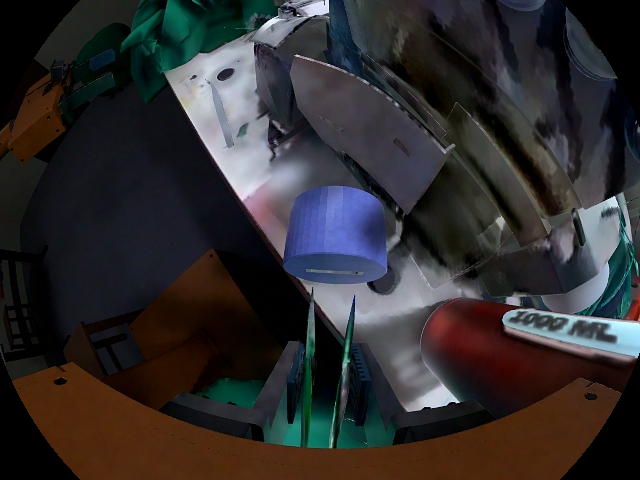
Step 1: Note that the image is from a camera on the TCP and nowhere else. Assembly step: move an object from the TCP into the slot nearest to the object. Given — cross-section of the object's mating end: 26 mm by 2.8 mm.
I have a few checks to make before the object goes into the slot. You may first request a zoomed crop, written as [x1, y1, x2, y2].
[200, 230, 420, 450]
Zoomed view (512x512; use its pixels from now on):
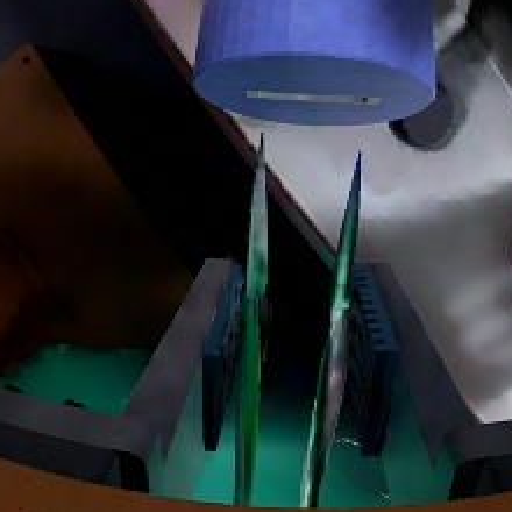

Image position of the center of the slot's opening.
[313, 98]

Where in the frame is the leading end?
[312, 138]

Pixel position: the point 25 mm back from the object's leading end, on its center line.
[303, 241]

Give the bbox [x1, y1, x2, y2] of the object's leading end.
[261, 132, 361, 144]

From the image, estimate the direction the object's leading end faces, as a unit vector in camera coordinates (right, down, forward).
[0.09, -0.91, 0.40]

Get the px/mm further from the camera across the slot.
1.1

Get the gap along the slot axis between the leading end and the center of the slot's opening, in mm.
12.6

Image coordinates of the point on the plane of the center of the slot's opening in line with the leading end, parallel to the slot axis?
[315, 89]

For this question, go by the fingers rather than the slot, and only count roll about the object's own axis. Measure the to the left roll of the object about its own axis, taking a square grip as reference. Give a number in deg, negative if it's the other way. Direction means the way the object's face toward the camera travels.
-11

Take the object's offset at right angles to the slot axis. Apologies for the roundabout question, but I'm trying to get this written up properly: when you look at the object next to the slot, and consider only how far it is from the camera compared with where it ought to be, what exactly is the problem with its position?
It's too close to the camera

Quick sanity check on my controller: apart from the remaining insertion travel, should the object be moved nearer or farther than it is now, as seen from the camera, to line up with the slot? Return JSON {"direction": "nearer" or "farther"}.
{"direction": "farther"}

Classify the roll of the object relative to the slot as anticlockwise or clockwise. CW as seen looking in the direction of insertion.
Clockwise

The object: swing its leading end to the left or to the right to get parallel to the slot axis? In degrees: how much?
1° left
